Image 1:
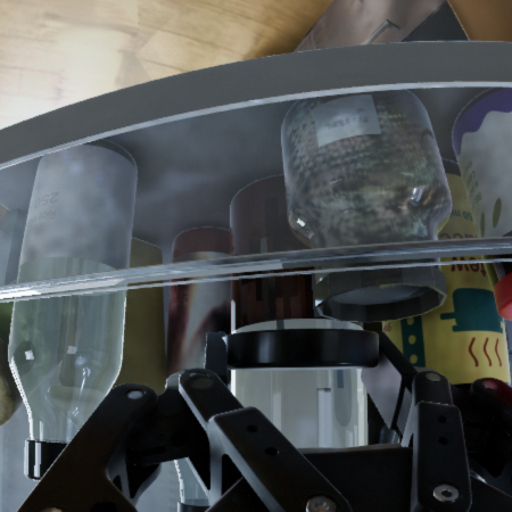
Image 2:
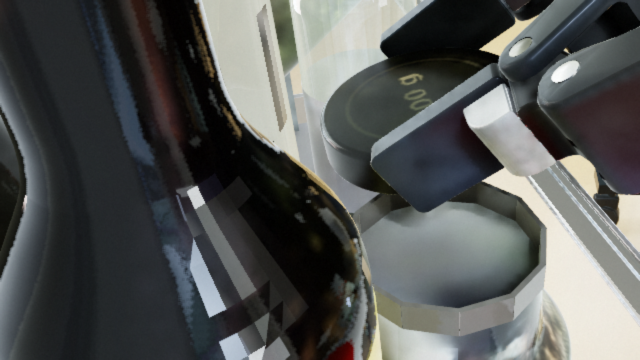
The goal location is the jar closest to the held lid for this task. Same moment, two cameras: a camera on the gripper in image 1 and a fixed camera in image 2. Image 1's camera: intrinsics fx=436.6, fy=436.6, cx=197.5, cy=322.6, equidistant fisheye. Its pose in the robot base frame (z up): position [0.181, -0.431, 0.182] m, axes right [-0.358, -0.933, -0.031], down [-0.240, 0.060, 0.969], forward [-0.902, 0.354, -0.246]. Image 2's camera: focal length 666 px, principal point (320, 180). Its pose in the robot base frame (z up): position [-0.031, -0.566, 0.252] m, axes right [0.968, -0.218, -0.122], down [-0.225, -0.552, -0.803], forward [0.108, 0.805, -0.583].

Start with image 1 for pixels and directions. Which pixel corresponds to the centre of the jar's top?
(381, 306)
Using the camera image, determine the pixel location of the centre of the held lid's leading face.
(299, 336)
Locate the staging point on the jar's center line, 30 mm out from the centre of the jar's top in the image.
(386, 384)
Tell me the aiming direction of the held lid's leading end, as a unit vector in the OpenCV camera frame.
[0.01, -0.99, 0.12]
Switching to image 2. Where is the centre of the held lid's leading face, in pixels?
(425, 131)
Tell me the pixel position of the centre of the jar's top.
(443, 235)
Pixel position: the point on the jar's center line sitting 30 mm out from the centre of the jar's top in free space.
(441, 138)
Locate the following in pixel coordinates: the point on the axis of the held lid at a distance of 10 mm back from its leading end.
(420, 101)
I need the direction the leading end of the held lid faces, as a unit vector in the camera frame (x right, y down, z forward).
[0.25, 0.78, 0.57]
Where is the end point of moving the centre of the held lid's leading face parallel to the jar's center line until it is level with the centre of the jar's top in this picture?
(427, 164)
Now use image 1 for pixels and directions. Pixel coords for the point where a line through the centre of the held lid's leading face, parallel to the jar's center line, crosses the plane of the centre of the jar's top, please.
(299, 306)
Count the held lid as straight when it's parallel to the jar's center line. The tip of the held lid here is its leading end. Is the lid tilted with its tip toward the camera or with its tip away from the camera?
It's tilted 7° with its tip toward the camera.
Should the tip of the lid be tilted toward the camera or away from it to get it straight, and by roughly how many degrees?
Away from the camera, 7°
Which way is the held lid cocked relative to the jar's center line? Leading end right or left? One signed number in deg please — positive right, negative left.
1
